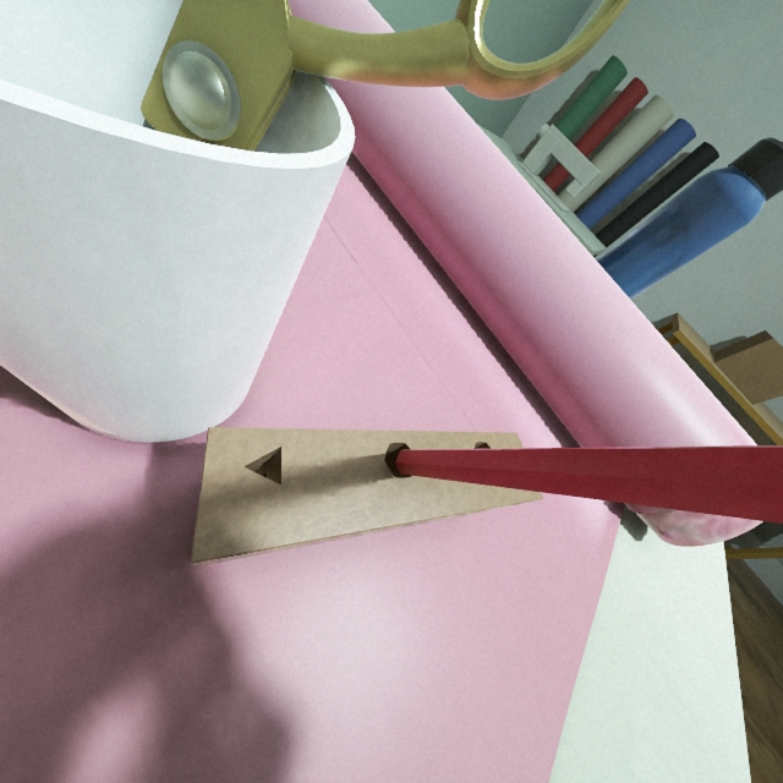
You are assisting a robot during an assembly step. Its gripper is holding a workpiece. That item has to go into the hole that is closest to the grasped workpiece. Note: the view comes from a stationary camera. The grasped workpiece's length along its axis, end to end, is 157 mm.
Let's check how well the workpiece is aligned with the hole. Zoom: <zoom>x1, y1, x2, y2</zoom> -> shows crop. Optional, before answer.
<zoom>370, 350, 500, 480</zoom>
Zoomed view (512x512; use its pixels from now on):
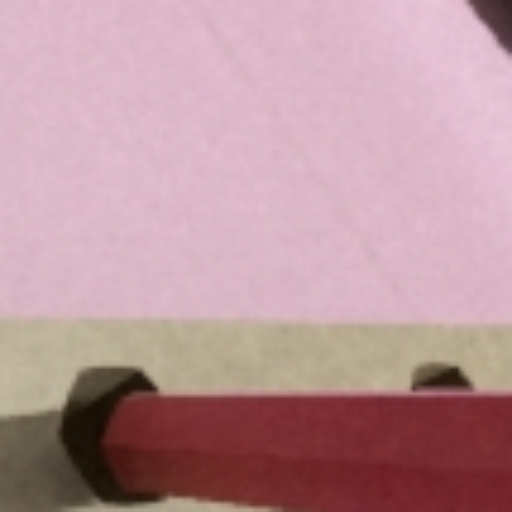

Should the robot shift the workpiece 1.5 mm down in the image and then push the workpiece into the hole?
No. That move goes the wrong way. Tilt the workpiece's back end 16° up in the image and 7° farther from the camera, pivoting on its leading end. Move the workpiece 1.5 mm up in the image. Then push it straight in.

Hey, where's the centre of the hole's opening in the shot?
[123, 433]

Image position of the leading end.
[145, 442]

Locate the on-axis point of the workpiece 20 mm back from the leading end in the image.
[305, 451]

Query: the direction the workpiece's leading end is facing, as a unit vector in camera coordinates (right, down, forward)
[-0.50, 0.18, 0.85]

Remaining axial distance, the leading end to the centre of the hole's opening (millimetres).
2.9 mm

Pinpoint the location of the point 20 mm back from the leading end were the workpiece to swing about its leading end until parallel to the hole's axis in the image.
[293, 359]

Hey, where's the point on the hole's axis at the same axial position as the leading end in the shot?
[140, 423]

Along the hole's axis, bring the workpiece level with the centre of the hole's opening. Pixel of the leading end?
[127, 452]
